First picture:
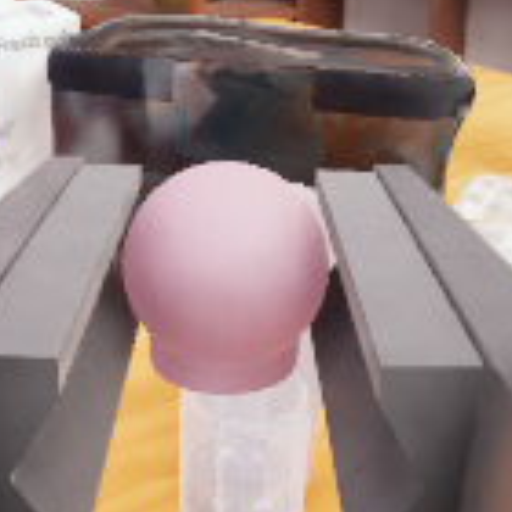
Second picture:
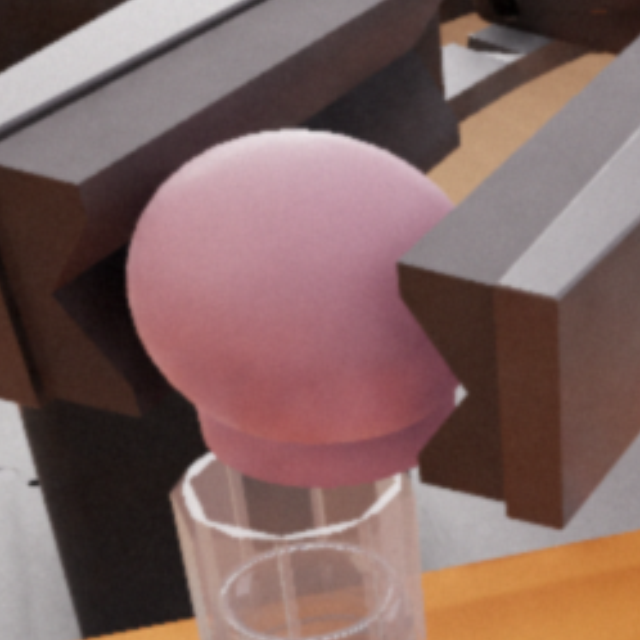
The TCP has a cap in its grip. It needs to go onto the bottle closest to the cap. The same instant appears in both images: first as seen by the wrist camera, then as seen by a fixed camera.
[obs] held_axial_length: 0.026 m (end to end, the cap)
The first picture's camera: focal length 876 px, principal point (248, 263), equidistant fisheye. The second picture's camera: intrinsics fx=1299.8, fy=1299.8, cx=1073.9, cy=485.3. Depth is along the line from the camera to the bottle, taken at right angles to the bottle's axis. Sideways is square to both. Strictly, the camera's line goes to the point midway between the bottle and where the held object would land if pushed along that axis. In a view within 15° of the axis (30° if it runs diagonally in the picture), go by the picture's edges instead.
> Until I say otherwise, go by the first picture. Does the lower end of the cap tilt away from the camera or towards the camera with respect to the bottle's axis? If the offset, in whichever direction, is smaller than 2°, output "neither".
neither
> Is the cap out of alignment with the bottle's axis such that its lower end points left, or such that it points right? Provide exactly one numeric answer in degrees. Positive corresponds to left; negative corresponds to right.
-1
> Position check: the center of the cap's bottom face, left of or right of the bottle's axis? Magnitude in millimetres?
3.1 mm left
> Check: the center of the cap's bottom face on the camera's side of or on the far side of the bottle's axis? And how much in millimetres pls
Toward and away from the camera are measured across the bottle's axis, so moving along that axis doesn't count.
1.7 mm to the camera's side
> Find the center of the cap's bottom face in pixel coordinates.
(223, 357)
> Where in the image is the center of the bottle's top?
(245, 390)
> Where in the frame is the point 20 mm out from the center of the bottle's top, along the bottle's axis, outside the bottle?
(252, 255)
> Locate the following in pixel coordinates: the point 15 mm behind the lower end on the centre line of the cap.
(226, 250)
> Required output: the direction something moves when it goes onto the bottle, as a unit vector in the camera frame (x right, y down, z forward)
[-0.04, 0.91, 0.42]
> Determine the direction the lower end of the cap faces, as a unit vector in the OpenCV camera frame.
[-0.03, 0.92, 0.40]
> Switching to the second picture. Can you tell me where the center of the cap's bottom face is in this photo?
(334, 422)
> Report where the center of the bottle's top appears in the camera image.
(295, 481)
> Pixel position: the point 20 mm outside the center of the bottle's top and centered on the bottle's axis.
(267, 279)
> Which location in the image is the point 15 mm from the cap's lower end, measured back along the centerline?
(316, 269)
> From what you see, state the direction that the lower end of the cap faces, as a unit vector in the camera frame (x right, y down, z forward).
[-0.23, 0.79, 0.57]
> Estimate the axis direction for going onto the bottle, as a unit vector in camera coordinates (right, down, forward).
[-0.22, 0.81, 0.55]
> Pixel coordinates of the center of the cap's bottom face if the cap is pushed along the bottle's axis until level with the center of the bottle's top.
(340, 479)
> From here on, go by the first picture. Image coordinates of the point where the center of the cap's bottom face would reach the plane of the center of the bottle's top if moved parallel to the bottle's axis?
(222, 396)
